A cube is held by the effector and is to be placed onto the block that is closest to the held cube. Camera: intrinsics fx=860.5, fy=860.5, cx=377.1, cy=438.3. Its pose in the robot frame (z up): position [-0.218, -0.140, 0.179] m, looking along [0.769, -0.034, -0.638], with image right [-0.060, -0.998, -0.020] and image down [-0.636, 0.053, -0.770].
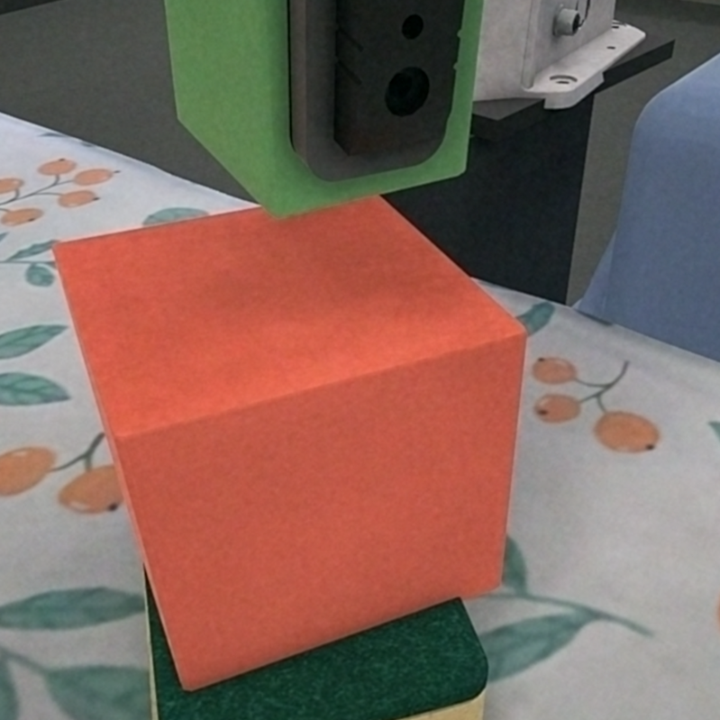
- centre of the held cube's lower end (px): (318, 147)
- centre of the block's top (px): (268, 282)
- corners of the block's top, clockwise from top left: (49, 242), (372, 180), (531, 330), (107, 442)
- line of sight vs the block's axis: 61.0 degrees
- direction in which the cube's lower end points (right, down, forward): [-0.02, 0.69, 0.72]
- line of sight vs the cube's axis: 62.2 degrees
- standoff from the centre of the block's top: 2.5 cm
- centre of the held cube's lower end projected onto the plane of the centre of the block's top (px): (326, 278)

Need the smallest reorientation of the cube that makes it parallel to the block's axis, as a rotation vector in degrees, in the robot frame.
[-2, 7, 0]

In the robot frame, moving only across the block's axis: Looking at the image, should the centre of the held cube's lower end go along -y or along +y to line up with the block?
+y

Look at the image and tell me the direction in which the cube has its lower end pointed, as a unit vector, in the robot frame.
[0.12, 0.03, -0.99]

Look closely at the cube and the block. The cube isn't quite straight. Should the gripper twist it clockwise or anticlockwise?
clockwise

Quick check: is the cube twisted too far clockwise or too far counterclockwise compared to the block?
counterclockwise

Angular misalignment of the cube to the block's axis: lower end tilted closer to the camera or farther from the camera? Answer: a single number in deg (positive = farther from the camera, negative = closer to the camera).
7.0

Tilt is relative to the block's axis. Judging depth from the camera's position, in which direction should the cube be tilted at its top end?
Away from the camera's position

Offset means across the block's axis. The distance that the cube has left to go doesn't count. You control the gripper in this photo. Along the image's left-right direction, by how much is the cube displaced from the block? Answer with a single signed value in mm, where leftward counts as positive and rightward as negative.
-11 mm

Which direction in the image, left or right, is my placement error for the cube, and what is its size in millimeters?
Right, 11 mm

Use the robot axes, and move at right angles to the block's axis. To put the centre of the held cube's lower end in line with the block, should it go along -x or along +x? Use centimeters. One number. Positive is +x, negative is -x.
-0.1

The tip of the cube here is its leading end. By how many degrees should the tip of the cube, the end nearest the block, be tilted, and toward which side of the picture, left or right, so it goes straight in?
1.5° to the right

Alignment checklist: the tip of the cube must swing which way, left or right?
right
